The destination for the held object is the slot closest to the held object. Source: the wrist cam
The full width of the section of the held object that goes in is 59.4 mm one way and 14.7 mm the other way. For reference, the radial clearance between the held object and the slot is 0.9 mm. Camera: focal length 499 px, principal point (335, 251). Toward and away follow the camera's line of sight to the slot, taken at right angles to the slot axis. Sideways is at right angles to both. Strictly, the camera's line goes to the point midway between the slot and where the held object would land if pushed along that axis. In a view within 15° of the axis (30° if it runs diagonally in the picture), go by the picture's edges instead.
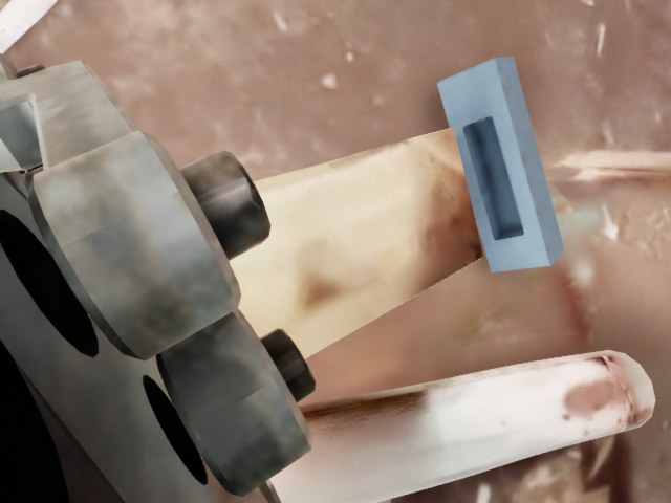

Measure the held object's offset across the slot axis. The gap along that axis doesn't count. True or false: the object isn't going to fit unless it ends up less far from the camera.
True
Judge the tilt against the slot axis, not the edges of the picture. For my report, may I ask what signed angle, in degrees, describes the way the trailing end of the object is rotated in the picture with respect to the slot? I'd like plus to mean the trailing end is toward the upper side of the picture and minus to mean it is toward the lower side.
+4°
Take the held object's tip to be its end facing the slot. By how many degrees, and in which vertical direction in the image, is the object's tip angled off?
4° down
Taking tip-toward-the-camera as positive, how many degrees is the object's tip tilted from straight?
7 degrees
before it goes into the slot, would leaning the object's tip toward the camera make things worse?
yes
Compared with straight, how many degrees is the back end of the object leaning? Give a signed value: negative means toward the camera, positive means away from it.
+7°
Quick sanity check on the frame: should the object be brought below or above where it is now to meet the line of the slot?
Below
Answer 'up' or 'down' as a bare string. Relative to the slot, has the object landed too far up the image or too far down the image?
up
